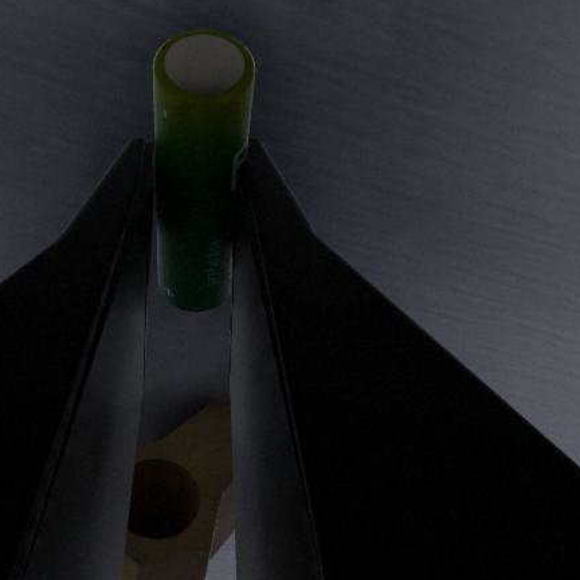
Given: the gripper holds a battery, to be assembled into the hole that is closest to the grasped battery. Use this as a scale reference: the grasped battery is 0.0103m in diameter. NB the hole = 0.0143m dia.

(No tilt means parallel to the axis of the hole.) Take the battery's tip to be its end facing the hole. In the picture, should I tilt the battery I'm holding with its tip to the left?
Yes
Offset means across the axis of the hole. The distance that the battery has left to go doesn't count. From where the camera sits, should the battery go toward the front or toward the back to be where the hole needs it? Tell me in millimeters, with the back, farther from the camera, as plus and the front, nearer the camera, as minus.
-7 mm
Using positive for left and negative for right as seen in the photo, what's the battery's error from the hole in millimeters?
-2 mm
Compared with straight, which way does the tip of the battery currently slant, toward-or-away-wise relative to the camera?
Away from the camera
